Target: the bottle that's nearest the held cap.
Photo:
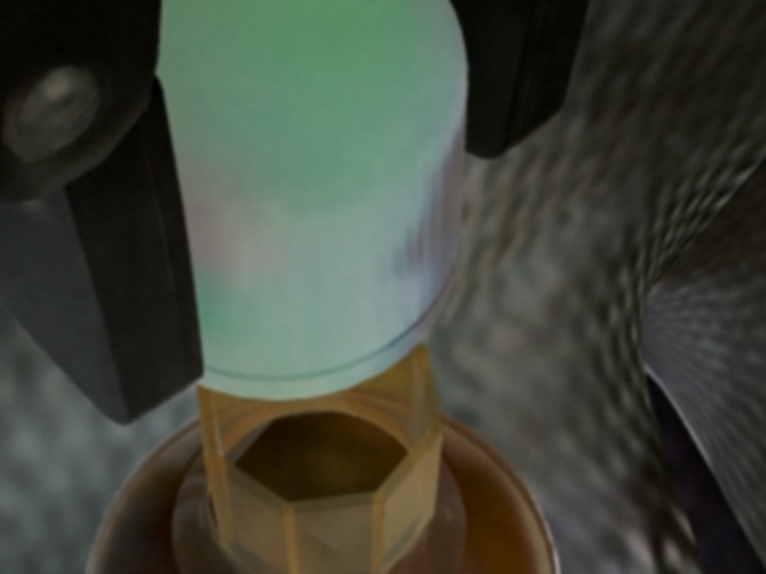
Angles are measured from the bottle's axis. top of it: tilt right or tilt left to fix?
right
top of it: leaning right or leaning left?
left
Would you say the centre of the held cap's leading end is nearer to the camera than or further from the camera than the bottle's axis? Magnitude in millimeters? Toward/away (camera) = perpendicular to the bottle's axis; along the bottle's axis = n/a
Nearer, 0.4 mm
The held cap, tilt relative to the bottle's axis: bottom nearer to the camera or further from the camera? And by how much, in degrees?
Nearer, 2°
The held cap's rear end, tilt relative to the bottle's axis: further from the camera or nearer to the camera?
Further
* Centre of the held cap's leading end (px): (282, 243)
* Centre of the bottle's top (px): (319, 402)
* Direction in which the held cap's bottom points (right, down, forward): [-0.04, 0.49, 0.87]
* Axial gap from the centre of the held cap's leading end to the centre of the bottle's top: 28.9 mm
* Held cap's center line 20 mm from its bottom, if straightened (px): (272, 85)
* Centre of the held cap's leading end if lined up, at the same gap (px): (315, 239)
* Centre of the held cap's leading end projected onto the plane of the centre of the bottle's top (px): (291, 406)
